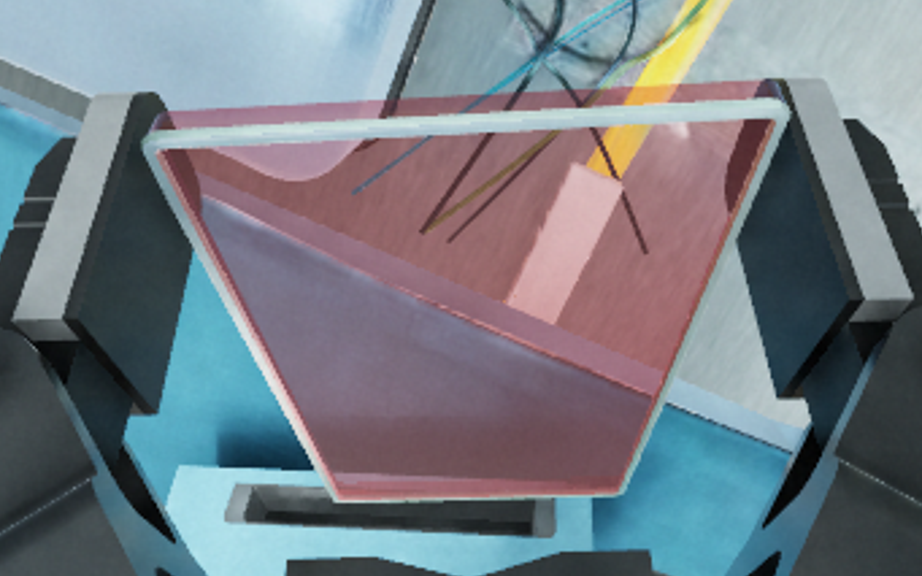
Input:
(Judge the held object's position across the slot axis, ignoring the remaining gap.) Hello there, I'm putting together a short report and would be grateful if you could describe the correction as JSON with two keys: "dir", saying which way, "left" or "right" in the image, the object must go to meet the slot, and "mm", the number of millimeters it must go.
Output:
{"dir": "left", "mm": 24}

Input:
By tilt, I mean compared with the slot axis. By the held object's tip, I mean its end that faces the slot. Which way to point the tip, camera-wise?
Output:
Toward the camera.

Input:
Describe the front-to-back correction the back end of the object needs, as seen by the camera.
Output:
Leaning away from the camera

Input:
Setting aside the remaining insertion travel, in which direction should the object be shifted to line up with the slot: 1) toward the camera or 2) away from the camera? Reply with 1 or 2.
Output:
2

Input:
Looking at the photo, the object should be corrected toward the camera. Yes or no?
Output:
No

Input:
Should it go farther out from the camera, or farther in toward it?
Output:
Farther out from the camera, 4 mm.

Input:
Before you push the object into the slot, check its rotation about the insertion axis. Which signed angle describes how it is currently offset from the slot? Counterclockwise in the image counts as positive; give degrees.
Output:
+3.9°

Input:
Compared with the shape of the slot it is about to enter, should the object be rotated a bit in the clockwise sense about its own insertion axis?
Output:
Yes

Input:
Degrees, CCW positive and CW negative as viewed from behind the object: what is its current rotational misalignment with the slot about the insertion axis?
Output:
3.9°
